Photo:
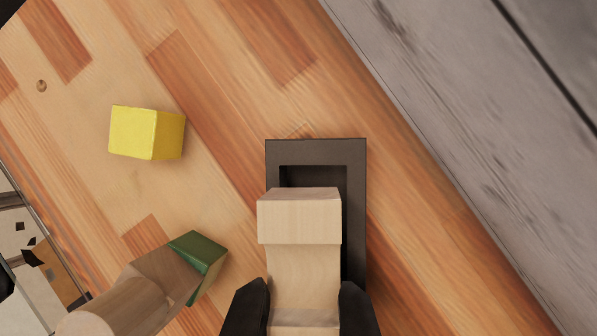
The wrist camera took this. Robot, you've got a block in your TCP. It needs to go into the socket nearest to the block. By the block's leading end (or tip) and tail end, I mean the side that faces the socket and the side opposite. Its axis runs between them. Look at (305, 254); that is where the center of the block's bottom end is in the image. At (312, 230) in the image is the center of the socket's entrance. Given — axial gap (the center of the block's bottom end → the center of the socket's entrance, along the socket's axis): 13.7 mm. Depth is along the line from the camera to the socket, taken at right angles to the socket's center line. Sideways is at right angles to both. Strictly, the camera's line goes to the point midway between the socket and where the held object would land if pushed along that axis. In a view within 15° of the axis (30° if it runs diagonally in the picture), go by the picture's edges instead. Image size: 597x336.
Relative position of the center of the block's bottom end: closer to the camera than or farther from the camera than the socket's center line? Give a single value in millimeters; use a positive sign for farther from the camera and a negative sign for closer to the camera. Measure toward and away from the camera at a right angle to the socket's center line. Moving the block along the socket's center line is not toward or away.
+7.0
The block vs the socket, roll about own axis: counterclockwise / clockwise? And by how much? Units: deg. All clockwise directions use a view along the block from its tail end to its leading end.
counterclockwise, 0.6 deg
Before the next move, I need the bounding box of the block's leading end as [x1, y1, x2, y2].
[271, 186, 339, 320]
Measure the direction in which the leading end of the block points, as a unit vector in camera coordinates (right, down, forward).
[0.09, -0.08, 0.99]
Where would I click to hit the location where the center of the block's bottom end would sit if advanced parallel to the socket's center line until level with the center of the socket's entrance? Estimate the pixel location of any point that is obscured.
(309, 244)
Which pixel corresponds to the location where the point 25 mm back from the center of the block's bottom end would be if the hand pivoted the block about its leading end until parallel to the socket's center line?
(295, 279)
